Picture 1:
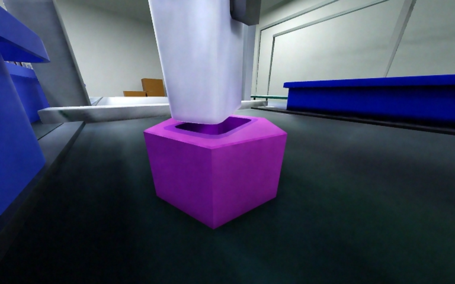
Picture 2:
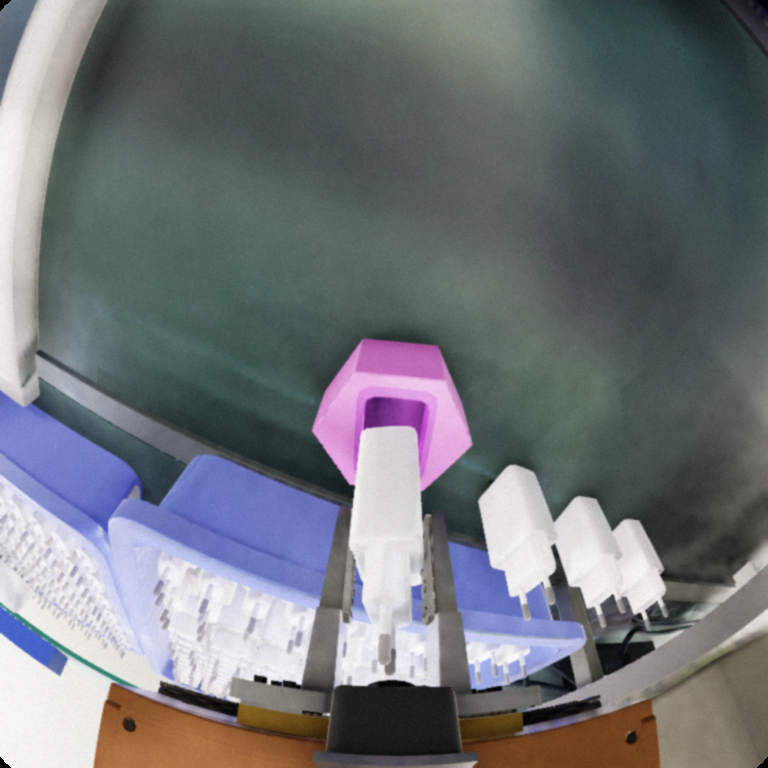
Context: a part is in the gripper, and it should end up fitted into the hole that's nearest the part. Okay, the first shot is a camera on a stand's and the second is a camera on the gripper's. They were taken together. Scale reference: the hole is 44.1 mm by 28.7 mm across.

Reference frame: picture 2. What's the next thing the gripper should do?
Swing the part's back end 6° toward the camera, pivoting on its leading end. Twist it 11° clockwise, as seen from its back end. Move the part 5.7 mm toward the camera. Then push it straight in.

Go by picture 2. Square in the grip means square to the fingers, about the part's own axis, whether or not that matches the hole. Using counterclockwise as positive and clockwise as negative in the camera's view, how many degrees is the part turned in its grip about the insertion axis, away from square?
+8°
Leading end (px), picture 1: (212,112)
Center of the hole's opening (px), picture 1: (218,122)
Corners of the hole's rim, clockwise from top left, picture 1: (169,126), (218,115), (254,119), (217,136)
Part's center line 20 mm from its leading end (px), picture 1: (209,69)
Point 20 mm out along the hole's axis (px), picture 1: (217,85)
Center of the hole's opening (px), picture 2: (392,439)
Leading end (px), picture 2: (391,457)
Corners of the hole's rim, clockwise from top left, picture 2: (364,394), (431,401), (417,476), (359,471)
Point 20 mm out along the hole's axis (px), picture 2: (391,468)
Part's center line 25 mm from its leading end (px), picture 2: (390,501)
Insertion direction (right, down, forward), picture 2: [0.04, -0.48, 0.87]
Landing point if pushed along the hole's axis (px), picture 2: (392,448)
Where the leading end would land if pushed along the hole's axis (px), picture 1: (212,124)

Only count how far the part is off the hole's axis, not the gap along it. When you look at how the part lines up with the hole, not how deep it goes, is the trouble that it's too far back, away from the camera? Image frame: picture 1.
No

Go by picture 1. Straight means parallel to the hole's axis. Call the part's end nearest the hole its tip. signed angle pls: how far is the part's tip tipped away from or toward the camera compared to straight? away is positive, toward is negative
+5°
